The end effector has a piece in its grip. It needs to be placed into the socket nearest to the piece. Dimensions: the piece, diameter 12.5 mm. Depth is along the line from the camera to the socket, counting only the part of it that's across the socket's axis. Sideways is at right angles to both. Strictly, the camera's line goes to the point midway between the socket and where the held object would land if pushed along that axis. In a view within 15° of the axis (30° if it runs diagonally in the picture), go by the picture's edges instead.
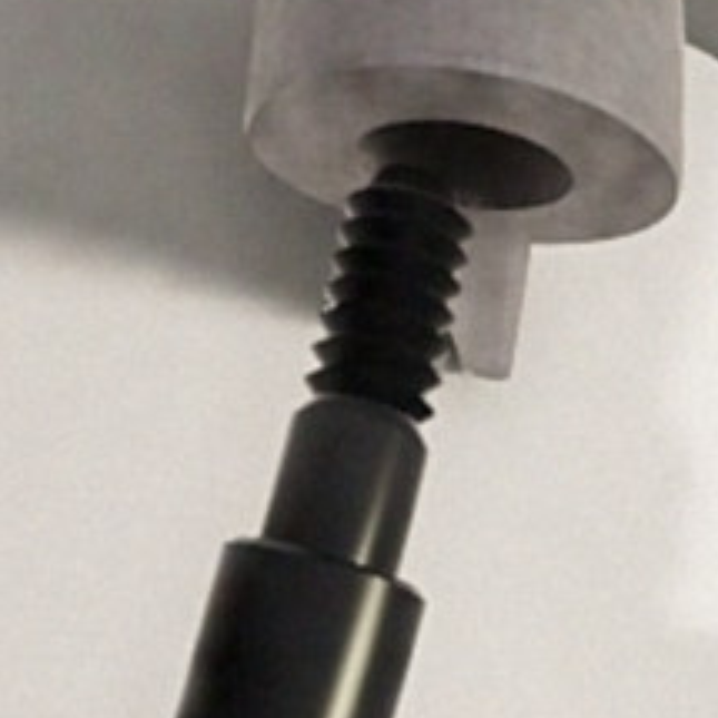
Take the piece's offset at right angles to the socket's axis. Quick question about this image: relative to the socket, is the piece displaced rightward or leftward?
It's displaced leftward.
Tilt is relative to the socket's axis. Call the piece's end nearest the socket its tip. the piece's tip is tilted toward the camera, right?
no
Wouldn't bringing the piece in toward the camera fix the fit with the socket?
No
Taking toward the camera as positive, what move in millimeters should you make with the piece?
-2.5 mm
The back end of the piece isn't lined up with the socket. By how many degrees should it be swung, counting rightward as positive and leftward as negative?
+5.5°
